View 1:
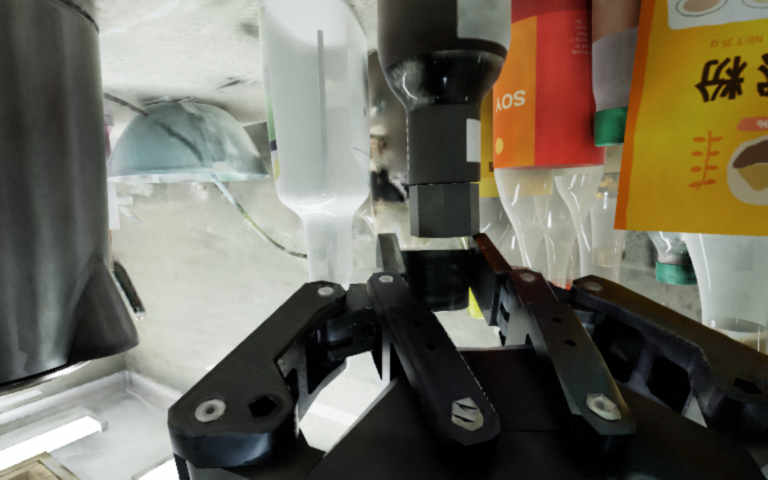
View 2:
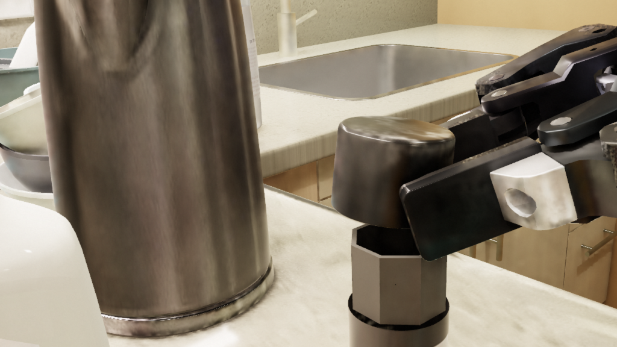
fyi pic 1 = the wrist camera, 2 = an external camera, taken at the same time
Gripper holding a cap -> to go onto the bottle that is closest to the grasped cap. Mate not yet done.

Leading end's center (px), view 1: (429, 249)
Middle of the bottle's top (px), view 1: (444, 234)
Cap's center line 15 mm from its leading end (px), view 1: (429, 285)
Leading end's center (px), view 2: (388, 208)
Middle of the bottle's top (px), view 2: (398, 236)
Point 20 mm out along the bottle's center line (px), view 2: (398, 170)
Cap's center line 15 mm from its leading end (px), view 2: (394, 159)
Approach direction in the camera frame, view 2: [0.04, 0.94, 0.33]
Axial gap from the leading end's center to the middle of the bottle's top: 6.3 mm
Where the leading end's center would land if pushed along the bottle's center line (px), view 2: (388, 227)
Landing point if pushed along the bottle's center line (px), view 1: (428, 234)
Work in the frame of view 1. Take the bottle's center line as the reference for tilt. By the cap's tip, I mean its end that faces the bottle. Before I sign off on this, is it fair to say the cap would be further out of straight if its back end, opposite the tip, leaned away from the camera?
No
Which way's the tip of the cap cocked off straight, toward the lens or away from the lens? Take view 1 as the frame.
Away
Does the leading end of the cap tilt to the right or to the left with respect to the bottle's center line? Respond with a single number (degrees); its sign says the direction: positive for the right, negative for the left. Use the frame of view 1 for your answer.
0
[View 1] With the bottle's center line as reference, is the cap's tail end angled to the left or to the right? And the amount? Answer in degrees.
0°
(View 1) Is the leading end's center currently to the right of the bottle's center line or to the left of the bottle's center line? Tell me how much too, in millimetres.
6.7 mm left
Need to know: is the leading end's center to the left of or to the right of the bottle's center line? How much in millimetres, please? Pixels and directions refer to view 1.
6.7 mm left
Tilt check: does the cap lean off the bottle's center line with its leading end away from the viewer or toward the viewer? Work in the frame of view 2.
Toward
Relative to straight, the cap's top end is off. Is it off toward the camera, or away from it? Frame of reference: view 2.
away
